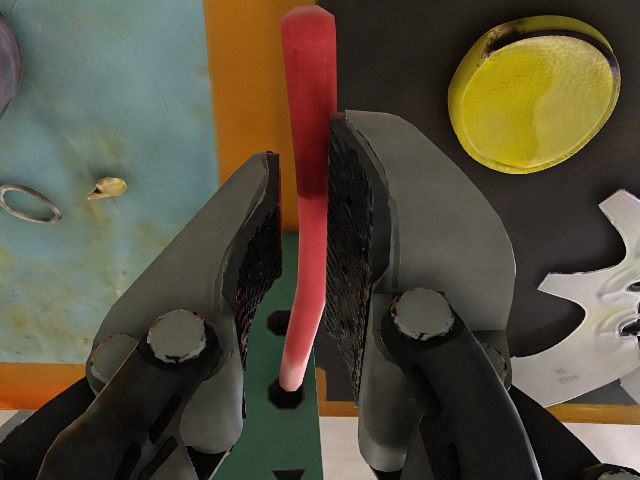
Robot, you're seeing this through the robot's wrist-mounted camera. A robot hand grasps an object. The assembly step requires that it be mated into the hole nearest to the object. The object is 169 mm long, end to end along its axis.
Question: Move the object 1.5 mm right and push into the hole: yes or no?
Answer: No. That move goes the wrong way. Swing the object's rear end 16° away from the camera, pivoting on its leading end. Shift the object 1.5 mm left. Then push it straight in.
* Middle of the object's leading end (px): (290, 379)
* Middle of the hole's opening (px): (285, 393)
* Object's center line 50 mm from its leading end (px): (292, 328)
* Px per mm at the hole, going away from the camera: 2.2
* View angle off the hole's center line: 33°
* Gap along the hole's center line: 8.9 mm
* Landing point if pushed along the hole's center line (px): (289, 393)
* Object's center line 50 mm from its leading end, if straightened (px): (293, 291)
